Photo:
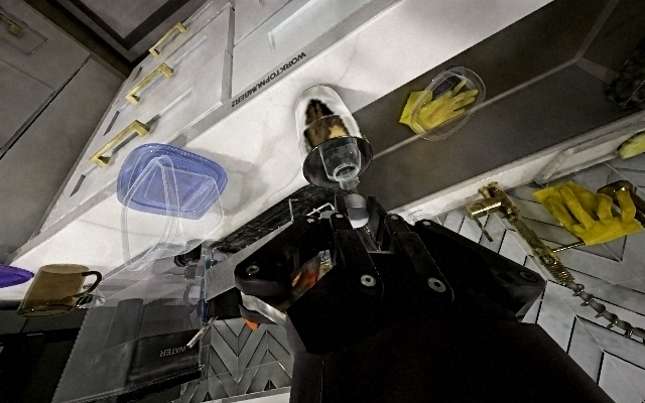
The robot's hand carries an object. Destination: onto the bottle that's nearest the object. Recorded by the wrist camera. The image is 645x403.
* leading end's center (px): (352, 204)
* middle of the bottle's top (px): (350, 184)
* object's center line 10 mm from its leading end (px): (353, 211)
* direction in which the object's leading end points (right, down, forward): [0.00, -0.60, 0.80]
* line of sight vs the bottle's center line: 56 degrees
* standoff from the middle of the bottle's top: 15.8 mm
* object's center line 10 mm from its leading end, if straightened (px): (355, 213)
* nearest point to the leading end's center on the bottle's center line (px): (355, 198)
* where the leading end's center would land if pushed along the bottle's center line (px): (347, 190)
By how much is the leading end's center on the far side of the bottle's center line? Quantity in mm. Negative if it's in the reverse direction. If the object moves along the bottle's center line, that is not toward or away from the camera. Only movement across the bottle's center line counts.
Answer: 8.3
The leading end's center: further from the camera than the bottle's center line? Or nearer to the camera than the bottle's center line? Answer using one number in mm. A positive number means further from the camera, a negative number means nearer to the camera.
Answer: 8.3
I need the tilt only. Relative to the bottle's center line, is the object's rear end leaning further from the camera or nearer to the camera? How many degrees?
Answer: 24 degrees nearer
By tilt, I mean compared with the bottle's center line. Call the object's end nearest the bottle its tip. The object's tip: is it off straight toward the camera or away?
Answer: Away, by 24°.
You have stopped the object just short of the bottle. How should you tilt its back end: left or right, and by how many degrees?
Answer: Right, 5°
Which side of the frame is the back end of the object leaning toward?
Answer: Left
